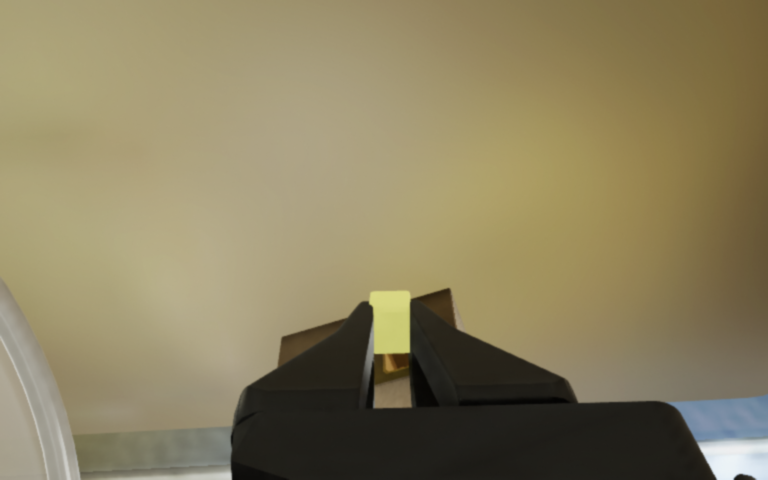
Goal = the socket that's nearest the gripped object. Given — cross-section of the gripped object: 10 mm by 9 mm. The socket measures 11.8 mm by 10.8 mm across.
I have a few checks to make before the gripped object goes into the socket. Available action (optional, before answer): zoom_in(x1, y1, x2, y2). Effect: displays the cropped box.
zoom_in(300, 280, 460, 440)
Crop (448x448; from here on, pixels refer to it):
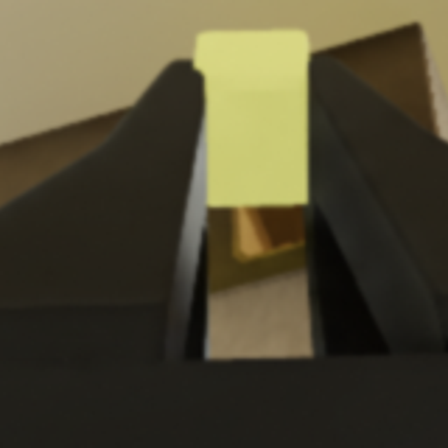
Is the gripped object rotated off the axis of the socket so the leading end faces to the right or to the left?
Left
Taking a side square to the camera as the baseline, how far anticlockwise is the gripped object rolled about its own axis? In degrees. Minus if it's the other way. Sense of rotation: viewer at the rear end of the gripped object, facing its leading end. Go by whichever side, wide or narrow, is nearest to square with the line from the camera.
-3
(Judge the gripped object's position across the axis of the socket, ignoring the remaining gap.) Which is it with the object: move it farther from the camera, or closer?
Move it farther from the camera, 3.8 mm.
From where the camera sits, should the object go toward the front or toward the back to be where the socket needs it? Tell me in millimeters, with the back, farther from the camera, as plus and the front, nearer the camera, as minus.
+3.8 mm
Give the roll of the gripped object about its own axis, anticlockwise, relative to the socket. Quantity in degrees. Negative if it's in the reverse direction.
-3
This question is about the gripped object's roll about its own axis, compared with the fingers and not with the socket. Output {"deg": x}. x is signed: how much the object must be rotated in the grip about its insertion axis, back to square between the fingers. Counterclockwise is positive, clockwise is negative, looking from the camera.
{"deg": 4}
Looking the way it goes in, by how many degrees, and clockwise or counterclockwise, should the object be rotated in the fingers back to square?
It should be rotated 4° counterclockwise back to square.
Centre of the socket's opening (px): (298, 204)
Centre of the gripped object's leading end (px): (257, 181)
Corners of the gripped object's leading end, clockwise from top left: (204, 153), (312, 150), (312, 211), (200, 213)
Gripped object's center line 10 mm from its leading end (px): (252, 90)
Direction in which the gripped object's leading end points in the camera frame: [0.05, 0.87, 0.49]
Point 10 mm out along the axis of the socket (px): (264, 123)
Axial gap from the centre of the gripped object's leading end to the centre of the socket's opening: 7.0 mm
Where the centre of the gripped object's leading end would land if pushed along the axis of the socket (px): (282, 238)
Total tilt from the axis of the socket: 16°
